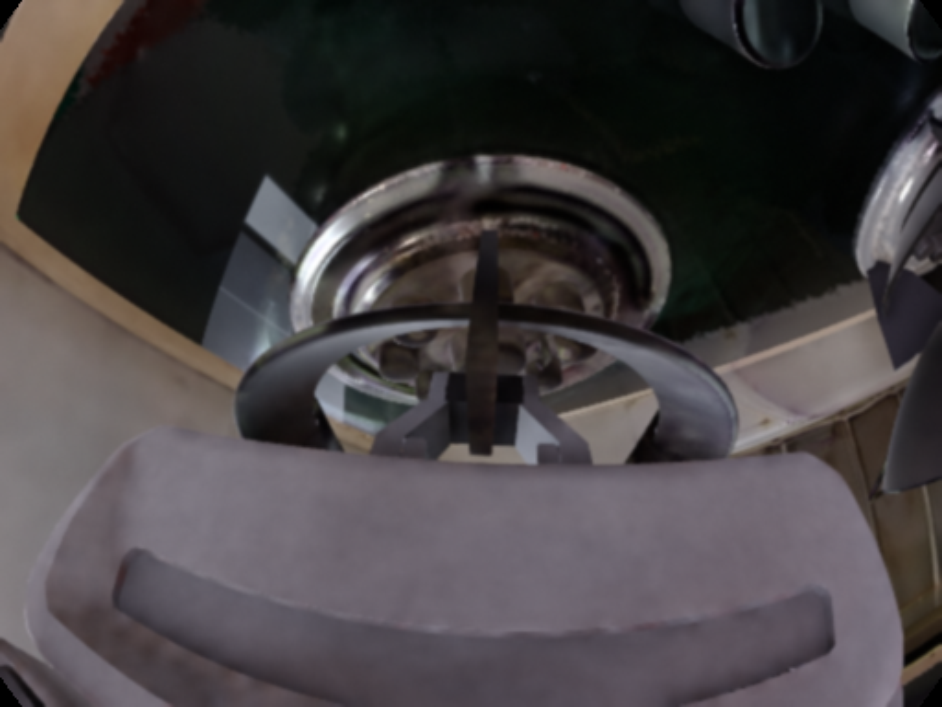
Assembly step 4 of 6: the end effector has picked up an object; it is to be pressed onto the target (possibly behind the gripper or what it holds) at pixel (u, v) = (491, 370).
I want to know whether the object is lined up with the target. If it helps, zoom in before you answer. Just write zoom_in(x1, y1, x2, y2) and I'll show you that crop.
zoom_in(190, 100, 770, 680)
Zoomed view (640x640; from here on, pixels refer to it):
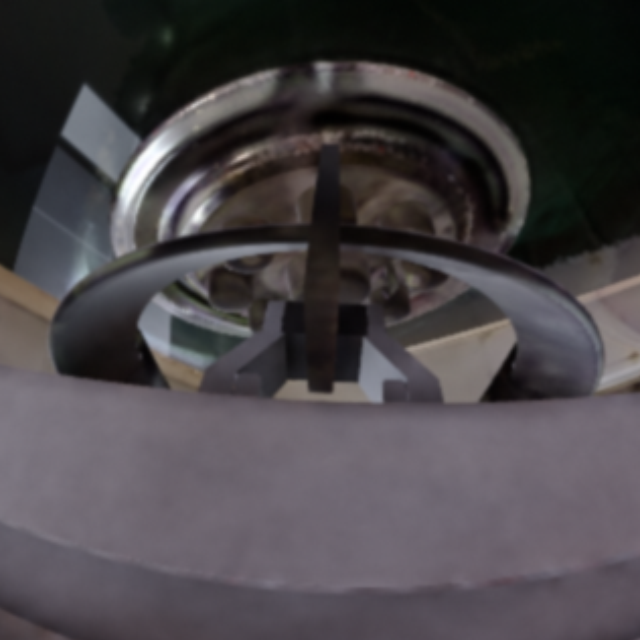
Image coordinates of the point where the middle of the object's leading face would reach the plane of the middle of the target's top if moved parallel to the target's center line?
[322, 299]
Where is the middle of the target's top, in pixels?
[332, 298]
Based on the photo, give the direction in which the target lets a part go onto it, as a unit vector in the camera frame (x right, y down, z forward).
[-0.09, -0.85, 0.51]
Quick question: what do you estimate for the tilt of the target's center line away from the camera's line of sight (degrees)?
62°
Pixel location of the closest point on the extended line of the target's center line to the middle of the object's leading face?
[337, 337]
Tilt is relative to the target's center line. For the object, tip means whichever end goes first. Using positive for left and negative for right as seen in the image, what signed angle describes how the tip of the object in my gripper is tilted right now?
-8°
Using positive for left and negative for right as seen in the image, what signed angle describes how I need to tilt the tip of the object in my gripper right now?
8°
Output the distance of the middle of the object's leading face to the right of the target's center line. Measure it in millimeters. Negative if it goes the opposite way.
-5.2
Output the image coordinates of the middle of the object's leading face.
[326, 338]
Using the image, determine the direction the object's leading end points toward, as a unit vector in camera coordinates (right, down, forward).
[0.06, -0.77, 0.63]
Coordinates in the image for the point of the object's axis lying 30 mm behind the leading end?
[324, 394]
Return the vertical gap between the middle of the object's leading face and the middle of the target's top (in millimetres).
22.0 mm
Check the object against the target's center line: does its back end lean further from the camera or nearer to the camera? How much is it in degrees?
Nearer, 9°
